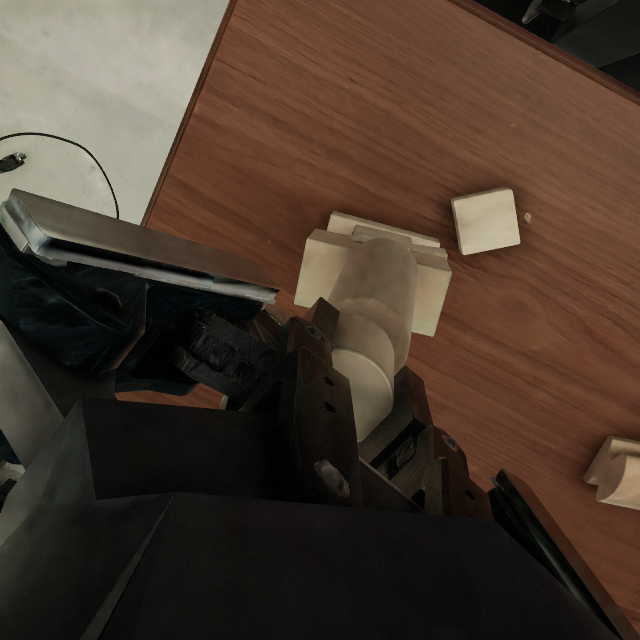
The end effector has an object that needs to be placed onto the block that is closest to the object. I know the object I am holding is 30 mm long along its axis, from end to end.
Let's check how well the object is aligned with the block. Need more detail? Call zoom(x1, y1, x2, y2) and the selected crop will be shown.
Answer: zoom(230, 250, 430, 450)
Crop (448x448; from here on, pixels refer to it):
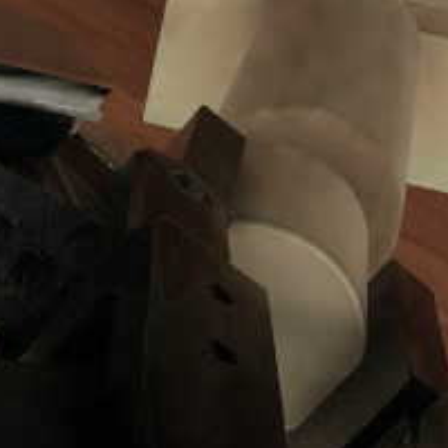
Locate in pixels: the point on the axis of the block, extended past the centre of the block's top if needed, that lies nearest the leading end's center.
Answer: (290, 223)
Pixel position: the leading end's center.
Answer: (265, 238)
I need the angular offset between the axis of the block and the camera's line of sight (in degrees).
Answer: 20°
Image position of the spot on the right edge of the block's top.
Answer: (401, 230)
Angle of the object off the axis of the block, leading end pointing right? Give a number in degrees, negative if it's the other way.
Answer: 0
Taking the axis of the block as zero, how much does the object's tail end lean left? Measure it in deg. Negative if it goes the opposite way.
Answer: 0
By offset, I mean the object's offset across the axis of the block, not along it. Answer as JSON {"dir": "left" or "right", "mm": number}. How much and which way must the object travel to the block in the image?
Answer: {"dir": "right", "mm": 3.2}
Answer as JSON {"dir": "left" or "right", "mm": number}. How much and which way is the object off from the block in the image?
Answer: {"dir": "left", "mm": 3.2}
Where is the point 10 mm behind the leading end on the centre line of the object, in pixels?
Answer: (259, 266)
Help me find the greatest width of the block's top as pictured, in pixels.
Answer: 219 px
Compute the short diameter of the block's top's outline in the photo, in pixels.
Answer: 205 px
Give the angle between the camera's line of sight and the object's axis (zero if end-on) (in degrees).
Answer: 23°
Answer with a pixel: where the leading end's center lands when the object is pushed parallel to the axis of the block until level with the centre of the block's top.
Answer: (267, 226)
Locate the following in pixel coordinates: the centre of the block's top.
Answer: (292, 212)
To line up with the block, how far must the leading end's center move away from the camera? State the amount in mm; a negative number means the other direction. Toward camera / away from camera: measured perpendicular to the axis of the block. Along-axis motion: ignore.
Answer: -2.8
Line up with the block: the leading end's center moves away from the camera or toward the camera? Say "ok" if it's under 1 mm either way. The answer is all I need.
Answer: Toward
